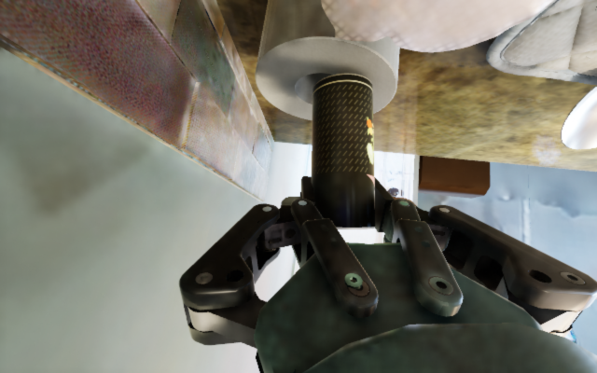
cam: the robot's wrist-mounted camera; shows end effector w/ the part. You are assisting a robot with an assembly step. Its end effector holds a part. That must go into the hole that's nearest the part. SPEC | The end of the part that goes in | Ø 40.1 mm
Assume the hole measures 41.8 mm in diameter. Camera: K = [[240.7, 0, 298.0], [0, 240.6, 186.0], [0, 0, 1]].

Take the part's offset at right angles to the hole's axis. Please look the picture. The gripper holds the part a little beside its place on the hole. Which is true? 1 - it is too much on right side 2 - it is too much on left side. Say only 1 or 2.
1
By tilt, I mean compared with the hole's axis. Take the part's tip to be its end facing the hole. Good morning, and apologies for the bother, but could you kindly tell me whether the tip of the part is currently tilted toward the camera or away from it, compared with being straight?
Toward
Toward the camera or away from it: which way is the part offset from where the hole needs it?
Toward
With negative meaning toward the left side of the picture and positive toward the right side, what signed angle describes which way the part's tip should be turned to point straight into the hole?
+6.7°
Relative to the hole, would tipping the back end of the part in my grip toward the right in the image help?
No
